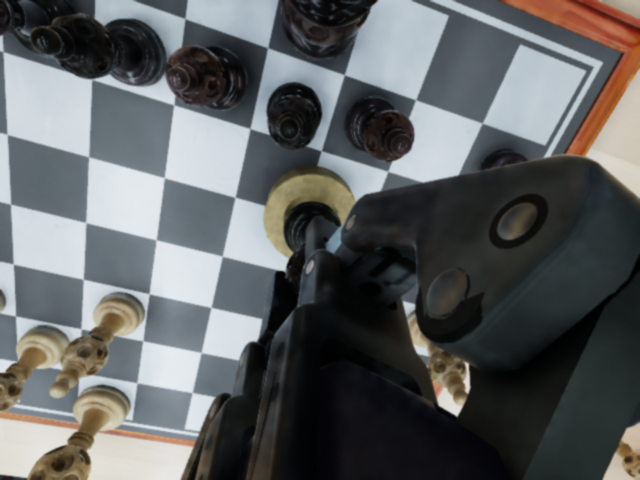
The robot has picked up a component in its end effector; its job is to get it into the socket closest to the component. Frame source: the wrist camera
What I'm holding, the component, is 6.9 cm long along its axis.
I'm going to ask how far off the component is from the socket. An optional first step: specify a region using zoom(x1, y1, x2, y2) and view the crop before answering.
zoom(260, 160, 370, 270)
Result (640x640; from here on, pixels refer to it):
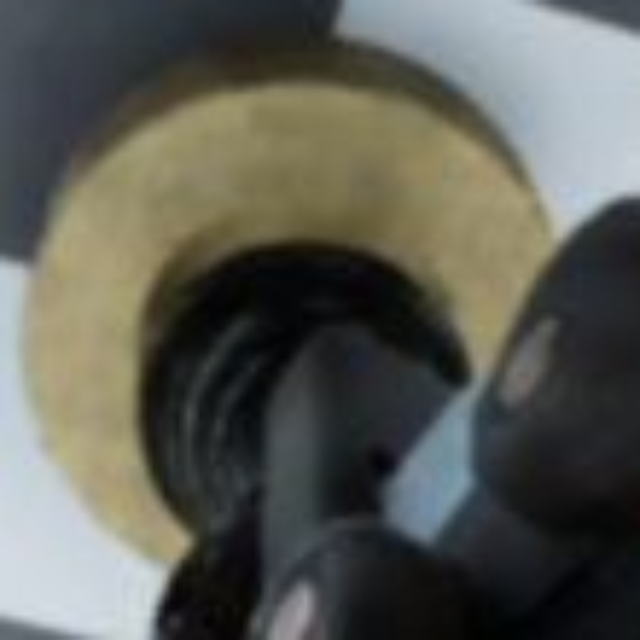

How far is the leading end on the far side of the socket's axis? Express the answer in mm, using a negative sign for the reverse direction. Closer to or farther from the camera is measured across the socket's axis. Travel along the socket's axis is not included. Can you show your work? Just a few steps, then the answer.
Leading end at (308, 394), socket at (301, 358)
Gap along the axis ≈ 15.1 mm
Pushed straight in, it lands at (303, 332)
Its miss has a component of 26.0 px towards the camera
Scale that way ≈ 10.2 px/mm
Offset = 26.0 / 10.2 = 2.5 mm
Final answer: -2.5

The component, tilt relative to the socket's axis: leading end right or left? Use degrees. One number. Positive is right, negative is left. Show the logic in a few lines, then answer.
Leading end at (308, 394)
10 mm back along its center line: (309, 443)
If it were straight, that would be at (311, 442)
The difference has a component of 2.5 px left
At about 12.47 px/mm, that's 2.5 / 12.47 = 0.2 mm
Its back end leans asin(0.2 / 10) = 1° that way, so its leading end points right
Final answer: 1

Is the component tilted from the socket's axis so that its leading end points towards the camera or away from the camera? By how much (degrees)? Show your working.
Leading end at (308, 394)
10 mm back along its center line: (309, 443)
If it were straight, that would be at (311, 442)
The difference has a component of 1.1 px away from the camera
At about 11.42 px/mm, that's 1.1 / 11.42 = 0.1 mm
Its back end leans asin(0.1 / 10) = 1° that way, so its leading end points towards the camera
Final answer: towards, 1°
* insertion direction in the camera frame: [-0.05, -0.41, 0.91]
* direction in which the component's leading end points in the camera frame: [-0.03, -0.42, 0.91]
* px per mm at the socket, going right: 10.9
